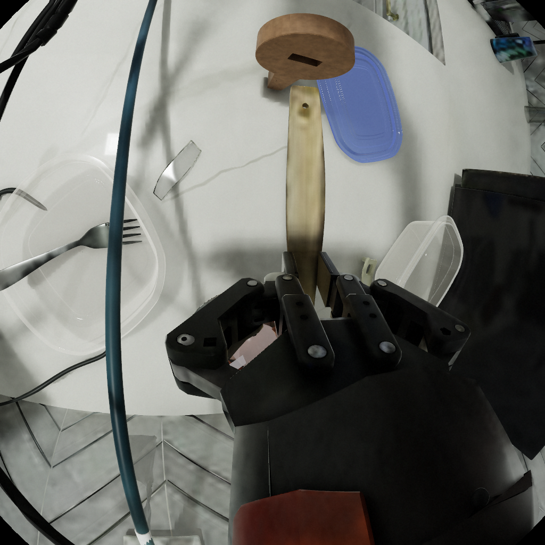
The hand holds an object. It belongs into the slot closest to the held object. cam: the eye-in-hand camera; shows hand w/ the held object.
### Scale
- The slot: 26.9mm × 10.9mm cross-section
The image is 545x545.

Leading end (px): (304, 87)
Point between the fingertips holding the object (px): (303, 264)
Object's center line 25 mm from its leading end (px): (303, 113)
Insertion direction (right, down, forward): [0.06, -0.95, -0.30]
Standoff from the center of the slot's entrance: 30.2 mm
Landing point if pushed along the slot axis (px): (305, 57)
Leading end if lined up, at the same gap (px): (303, 90)
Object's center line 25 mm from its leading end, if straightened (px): (303, 116)
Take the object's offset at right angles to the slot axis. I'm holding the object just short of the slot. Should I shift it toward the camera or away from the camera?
I should shift it away from the camera.
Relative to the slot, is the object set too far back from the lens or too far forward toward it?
Too far forward toward the lens, 5.1 mm.
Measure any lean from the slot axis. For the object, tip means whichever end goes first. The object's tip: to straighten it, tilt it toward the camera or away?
Toward, by 11°.
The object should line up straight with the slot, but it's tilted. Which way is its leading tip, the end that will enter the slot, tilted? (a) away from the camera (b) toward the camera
a
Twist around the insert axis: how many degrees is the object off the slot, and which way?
17°, counterclockwise
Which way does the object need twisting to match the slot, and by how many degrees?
Clockwise, 17°
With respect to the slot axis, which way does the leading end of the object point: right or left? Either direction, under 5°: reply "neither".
neither
